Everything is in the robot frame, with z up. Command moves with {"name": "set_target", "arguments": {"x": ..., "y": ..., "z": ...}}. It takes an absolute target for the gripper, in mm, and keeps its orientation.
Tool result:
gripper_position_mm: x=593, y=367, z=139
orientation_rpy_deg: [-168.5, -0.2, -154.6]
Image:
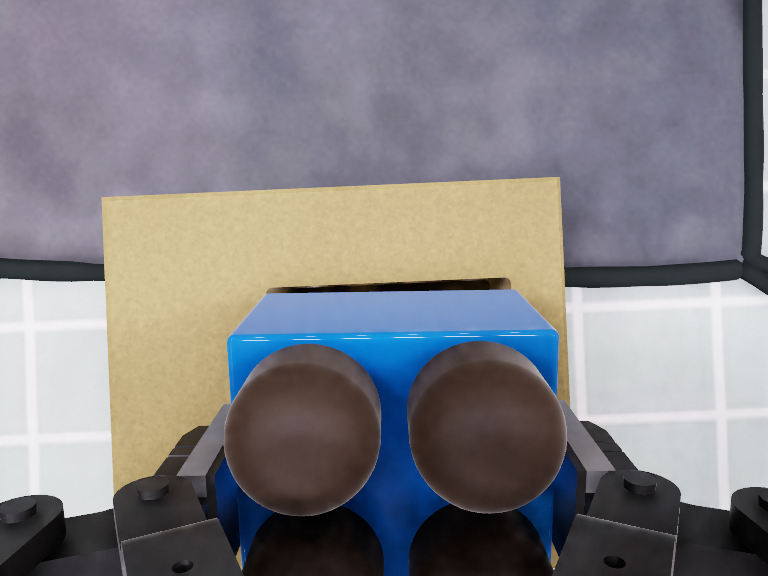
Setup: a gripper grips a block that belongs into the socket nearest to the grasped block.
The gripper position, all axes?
x=593, y=367, z=139
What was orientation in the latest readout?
[-168.5, -0.2, -154.6]
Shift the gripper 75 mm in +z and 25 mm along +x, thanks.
{"name": "set_target", "arguments": {"x": 618, "y": 367, "z": 214}}
